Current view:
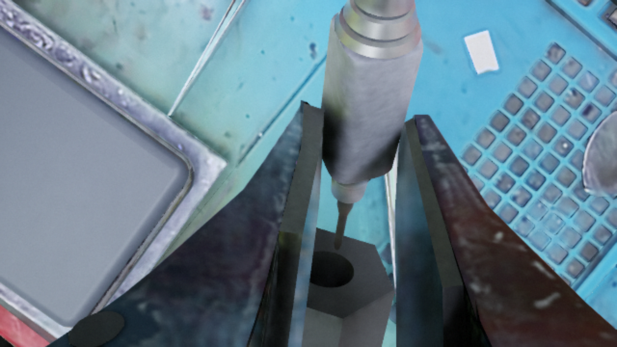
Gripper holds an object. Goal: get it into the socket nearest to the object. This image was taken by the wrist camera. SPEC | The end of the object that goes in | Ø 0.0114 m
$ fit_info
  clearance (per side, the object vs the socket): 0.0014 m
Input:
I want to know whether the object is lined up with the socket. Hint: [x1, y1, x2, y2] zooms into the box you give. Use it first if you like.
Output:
[190, 60, 460, 330]
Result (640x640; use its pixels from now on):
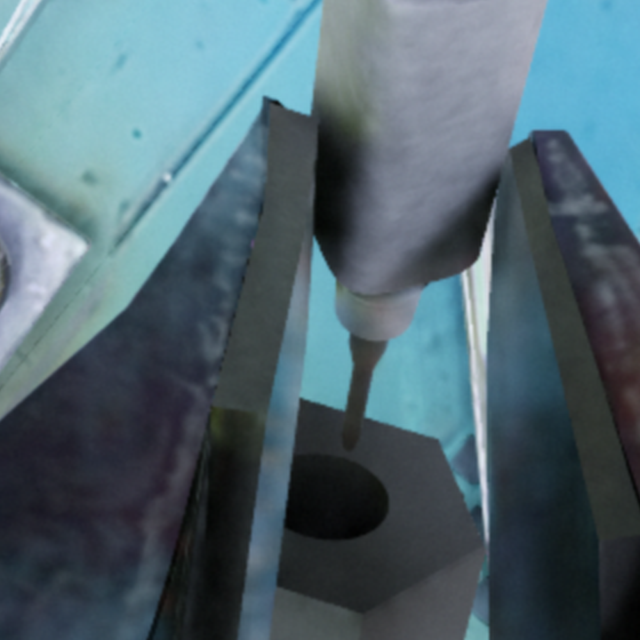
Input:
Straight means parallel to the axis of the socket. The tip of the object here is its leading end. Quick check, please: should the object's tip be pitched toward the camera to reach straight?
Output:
Yes
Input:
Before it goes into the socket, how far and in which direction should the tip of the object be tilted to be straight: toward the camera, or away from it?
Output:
21° toward the camera
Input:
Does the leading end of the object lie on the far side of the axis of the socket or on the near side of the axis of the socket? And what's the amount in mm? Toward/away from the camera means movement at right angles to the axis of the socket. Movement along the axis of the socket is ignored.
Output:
Near side, 1 mm
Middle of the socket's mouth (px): (324, 495)
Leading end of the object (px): (348, 449)
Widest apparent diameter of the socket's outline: 131 px
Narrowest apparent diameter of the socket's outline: 85 px
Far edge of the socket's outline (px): (331, 455)
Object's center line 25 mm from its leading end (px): (373, 312)
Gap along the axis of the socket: 7 mm
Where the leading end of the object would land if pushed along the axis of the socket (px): (339, 501)
